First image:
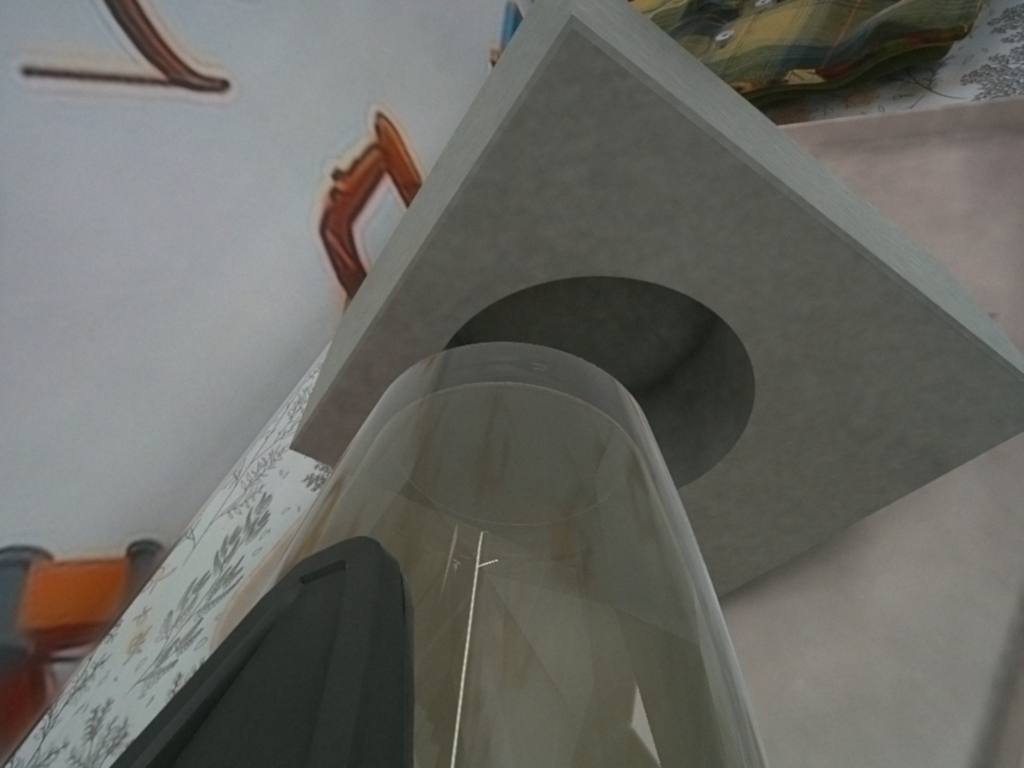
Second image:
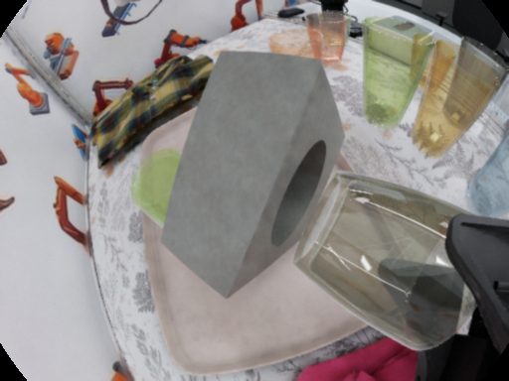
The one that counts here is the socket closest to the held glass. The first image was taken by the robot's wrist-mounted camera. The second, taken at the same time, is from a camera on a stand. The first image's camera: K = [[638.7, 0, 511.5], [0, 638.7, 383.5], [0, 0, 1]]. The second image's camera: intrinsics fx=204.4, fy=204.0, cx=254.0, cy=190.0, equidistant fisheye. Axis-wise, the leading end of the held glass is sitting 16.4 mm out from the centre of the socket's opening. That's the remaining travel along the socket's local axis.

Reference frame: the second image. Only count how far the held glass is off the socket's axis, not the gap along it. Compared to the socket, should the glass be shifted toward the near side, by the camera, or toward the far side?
Toward the far side, 15.6 mm.
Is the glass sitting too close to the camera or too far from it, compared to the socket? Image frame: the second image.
Too close
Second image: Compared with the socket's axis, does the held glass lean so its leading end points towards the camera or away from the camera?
Away
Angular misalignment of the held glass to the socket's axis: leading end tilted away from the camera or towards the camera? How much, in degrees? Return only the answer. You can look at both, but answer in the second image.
2 degrees away
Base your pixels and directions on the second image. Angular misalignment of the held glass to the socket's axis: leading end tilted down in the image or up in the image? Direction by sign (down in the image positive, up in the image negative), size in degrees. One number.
0
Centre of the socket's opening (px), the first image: (588, 412)
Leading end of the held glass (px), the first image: (510, 448)
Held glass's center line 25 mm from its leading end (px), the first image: (500, 558)
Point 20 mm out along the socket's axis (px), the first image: (593, 483)
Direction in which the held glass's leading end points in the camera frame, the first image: [0.06, -0.66, 0.75]
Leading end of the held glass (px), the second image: (318, 218)
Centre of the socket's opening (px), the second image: (302, 195)
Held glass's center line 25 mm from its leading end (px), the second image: (361, 239)
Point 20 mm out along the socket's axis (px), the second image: (332, 209)
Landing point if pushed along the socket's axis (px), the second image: (291, 205)
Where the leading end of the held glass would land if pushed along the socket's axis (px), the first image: (514, 391)
